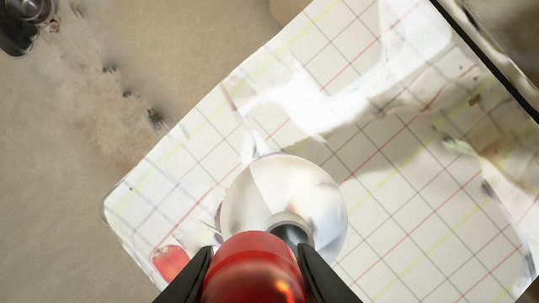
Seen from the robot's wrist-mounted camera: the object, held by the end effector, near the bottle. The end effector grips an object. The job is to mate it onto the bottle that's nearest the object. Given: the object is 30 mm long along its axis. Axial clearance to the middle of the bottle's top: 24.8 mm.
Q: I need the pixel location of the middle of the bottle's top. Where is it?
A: [287, 247]
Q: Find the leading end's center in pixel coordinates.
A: [254, 272]
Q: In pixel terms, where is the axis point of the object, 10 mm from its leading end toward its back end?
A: [254, 286]
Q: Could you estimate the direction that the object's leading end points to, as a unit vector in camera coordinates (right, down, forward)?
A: [-0.05, 0.02, 1.00]
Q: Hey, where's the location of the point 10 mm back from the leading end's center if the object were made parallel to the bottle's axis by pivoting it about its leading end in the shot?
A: [251, 287]
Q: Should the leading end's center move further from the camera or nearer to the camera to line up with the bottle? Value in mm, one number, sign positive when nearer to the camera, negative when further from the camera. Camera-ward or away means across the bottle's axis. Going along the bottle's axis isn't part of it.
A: -0.6
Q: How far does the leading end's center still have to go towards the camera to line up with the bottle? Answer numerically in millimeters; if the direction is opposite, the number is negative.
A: -0.6
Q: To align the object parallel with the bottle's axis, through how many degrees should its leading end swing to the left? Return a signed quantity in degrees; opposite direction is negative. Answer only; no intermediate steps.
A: -4
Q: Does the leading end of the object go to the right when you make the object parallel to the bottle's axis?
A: Yes
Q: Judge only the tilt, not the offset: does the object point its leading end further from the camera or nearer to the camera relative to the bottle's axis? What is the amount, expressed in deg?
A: Further, 3 degrees
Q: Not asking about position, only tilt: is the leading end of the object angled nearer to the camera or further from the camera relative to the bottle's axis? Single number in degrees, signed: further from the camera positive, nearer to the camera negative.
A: 3
